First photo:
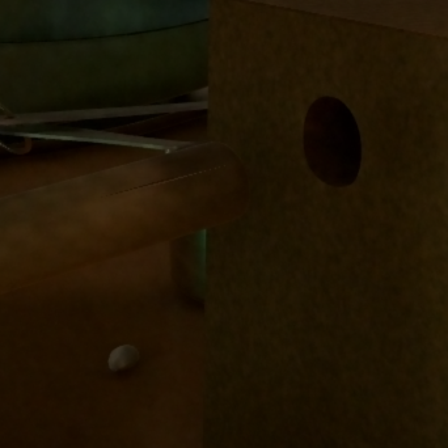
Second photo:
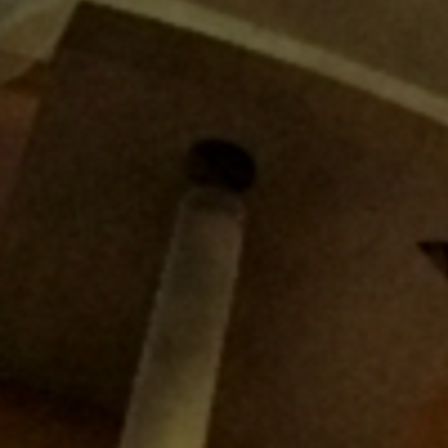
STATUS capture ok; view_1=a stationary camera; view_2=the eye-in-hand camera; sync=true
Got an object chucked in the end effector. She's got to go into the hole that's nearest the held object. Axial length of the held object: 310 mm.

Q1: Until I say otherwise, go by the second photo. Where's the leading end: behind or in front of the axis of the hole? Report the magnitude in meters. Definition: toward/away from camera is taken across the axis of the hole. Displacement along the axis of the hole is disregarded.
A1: 0.0030 m behind
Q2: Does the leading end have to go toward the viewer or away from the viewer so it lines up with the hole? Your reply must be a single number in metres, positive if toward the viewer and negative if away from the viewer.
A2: +0.0030
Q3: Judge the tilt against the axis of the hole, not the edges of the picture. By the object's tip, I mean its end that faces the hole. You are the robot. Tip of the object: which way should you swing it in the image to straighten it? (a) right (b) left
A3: b
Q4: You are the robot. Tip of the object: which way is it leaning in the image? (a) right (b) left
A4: a
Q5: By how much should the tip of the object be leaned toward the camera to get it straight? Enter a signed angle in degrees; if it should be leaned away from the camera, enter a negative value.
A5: -8°
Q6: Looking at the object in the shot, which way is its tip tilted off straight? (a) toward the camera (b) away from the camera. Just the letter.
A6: a
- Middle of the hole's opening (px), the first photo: [331, 143]
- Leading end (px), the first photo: [237, 178]
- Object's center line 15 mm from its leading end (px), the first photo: [133, 207]
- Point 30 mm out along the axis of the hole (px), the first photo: [130, 168]
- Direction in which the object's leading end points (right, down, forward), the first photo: [0.84, -0.20, 0.50]
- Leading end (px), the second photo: [213, 204]
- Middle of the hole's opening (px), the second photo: [219, 167]
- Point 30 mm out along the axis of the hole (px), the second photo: [212, 218]
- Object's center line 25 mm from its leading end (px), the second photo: [201, 264]
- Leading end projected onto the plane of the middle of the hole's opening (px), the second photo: [217, 179]
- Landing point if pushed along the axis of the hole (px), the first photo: [332, 165]
